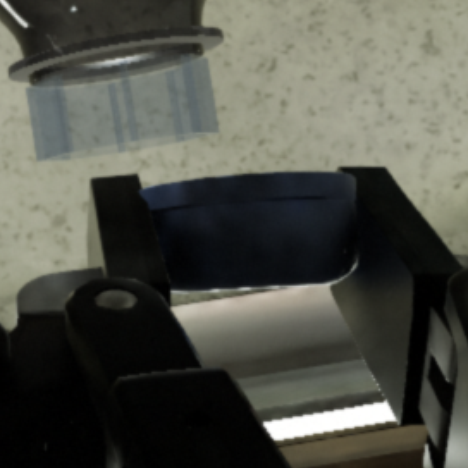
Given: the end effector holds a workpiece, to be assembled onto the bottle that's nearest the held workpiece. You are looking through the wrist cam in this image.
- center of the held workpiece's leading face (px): [240, 185]
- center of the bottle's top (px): [128, 147]
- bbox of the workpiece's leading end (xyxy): [133, 170, 354, 198]
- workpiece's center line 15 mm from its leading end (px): [249, 287]
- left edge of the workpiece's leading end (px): [130, 193]
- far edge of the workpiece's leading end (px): [237, 195]
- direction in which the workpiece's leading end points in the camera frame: [-0.06, -0.99, 0.11]
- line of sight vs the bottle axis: 87 degrees
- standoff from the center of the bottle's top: 7.9 mm
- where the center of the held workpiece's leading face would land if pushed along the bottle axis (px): [232, 132]
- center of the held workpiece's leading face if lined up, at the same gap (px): [136, 201]
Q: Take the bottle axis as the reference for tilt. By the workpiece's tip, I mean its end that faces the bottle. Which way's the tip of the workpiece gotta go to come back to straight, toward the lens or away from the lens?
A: Toward
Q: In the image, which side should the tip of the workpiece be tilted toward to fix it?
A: Left
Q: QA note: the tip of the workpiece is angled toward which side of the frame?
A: Right
